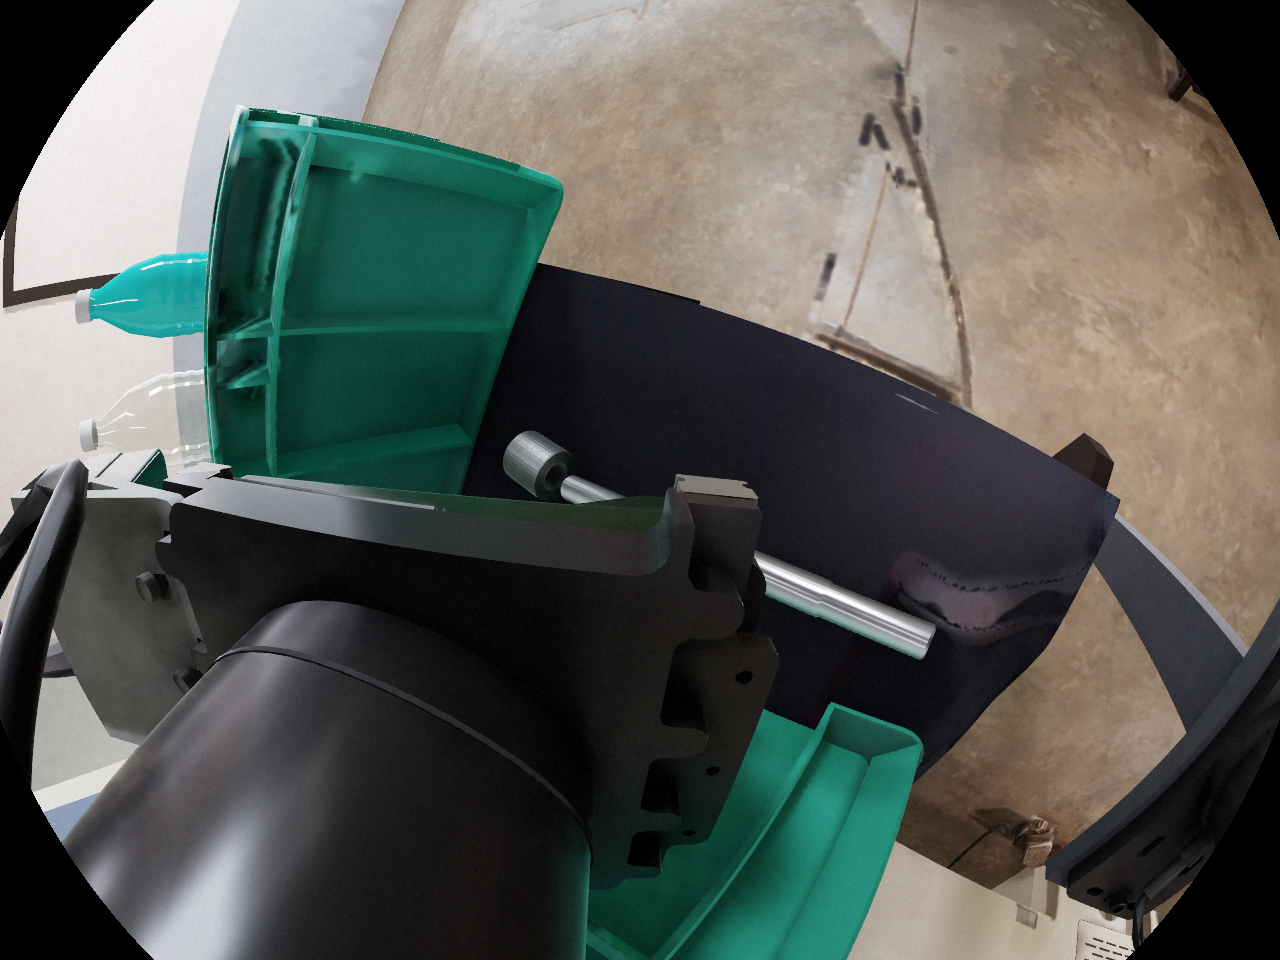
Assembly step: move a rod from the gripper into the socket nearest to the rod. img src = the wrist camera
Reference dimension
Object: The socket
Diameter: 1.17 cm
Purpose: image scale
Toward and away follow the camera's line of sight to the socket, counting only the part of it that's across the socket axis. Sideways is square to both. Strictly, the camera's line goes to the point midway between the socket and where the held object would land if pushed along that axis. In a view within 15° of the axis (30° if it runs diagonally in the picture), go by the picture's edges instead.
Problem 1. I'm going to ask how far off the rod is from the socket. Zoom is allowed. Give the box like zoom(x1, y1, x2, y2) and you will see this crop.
zoom(510, 440, 610, 540)
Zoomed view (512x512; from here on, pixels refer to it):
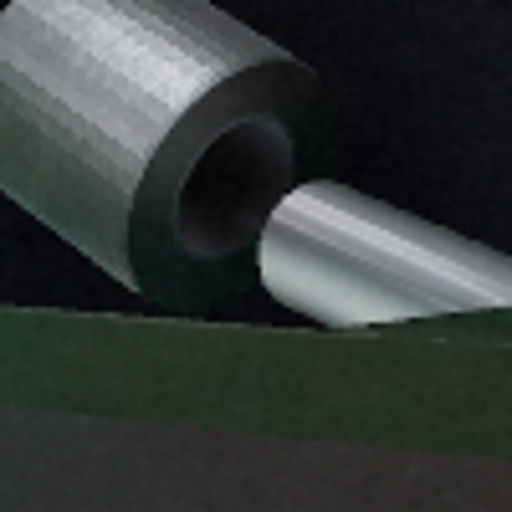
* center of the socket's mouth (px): (235, 188)
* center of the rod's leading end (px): (303, 240)
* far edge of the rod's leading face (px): (344, 266)
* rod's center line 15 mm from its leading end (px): (434, 300)
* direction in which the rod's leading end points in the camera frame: [-0.72, -0.27, 0.63]
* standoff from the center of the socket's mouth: 7 mm
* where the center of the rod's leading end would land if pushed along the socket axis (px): (244, 199)
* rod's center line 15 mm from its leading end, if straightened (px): (443, 336)
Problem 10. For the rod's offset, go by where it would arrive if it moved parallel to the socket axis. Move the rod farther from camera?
No
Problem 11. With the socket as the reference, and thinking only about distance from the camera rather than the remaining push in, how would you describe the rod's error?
Further from the camera than the target
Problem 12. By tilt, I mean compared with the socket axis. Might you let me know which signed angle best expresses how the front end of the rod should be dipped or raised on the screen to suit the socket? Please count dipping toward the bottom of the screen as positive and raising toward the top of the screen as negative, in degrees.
-7°
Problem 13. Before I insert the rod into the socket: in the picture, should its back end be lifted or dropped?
Dropped
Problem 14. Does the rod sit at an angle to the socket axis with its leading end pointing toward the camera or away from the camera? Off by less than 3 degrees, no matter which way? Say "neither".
away
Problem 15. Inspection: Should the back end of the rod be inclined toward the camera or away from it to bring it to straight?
The back end should be inclined 12° away from the camera.
